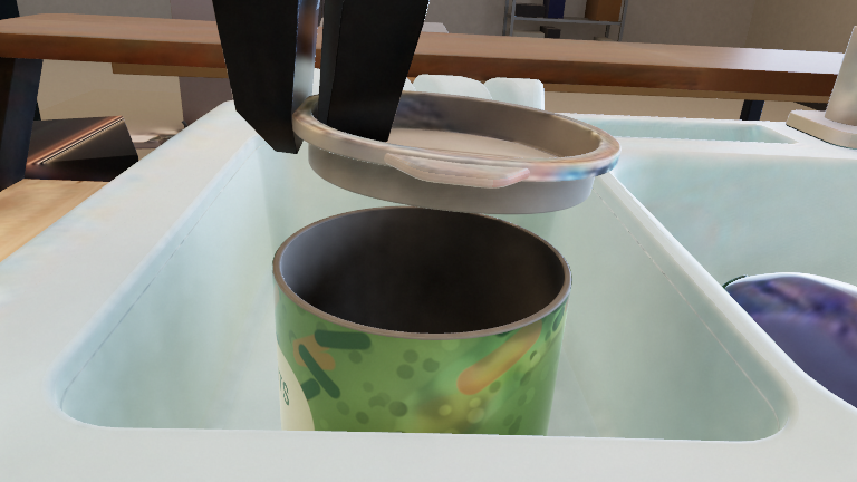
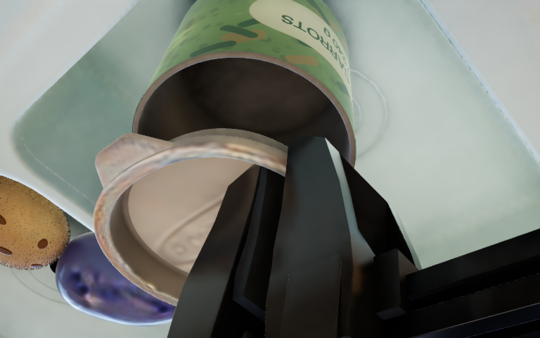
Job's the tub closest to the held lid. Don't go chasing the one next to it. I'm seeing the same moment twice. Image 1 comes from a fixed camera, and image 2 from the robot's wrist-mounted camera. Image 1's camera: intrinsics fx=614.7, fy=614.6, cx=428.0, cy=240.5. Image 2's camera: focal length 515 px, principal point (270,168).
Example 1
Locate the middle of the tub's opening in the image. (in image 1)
(423,257)
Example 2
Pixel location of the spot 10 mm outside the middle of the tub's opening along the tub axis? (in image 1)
(425,213)
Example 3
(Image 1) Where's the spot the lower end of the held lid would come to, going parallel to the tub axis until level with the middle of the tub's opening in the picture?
(444,252)
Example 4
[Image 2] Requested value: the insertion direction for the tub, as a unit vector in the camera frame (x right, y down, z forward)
[0.08, -0.62, 0.78]
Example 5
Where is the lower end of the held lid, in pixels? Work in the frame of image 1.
(450,168)
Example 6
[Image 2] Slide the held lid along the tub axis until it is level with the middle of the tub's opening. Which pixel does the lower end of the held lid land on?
(238,169)
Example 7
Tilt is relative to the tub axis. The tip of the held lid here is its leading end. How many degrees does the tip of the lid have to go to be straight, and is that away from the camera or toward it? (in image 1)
2°, away from the camera
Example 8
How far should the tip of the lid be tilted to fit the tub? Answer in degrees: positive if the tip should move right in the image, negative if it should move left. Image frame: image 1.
+3°
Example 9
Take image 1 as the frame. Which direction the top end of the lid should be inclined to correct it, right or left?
It should be inclined to the left.
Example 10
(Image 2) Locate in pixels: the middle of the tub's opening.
(243,154)
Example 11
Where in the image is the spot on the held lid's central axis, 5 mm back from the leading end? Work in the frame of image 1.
(453,144)
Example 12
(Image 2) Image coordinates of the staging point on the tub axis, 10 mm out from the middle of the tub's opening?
(238,177)
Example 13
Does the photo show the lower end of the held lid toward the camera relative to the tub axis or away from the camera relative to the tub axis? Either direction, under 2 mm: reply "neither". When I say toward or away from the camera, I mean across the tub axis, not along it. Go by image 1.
Away
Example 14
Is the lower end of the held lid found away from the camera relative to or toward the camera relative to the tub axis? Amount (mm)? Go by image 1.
Away, 3 mm
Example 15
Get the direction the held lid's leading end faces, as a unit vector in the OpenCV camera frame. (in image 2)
[0.11, -0.66, 0.74]
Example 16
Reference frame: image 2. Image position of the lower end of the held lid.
(228,216)
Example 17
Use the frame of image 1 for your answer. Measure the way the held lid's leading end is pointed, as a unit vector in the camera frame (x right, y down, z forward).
[-0.11, 0.92, 0.38]
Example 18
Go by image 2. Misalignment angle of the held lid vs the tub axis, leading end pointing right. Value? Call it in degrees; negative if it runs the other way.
1
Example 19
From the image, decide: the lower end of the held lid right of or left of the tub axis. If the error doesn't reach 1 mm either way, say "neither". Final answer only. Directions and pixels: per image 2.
neither
